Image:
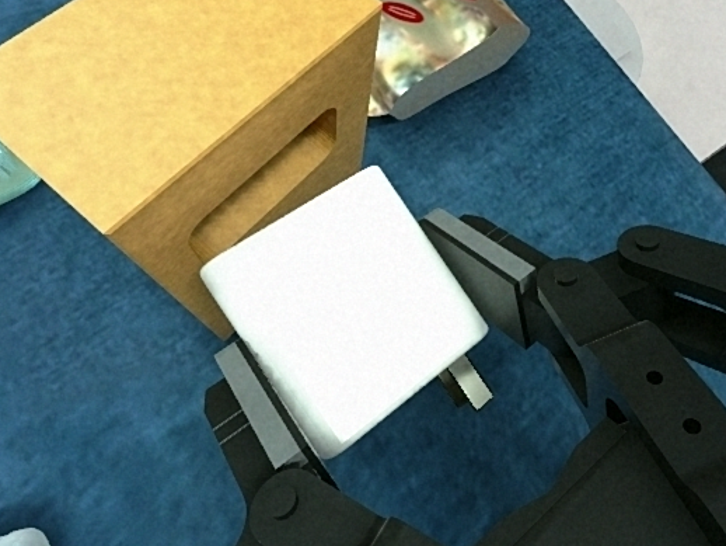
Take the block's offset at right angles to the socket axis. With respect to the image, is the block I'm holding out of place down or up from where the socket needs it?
down

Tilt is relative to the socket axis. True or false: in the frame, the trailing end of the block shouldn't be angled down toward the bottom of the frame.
True

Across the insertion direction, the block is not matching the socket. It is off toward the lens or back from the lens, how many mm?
Toward the lens, 3.7 mm.

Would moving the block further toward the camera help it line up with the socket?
No

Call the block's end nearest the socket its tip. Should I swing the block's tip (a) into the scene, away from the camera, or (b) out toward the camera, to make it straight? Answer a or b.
a

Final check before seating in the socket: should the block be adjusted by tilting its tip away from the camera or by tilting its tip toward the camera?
It should be adjusted by tilting its tip 6° away from the camera.
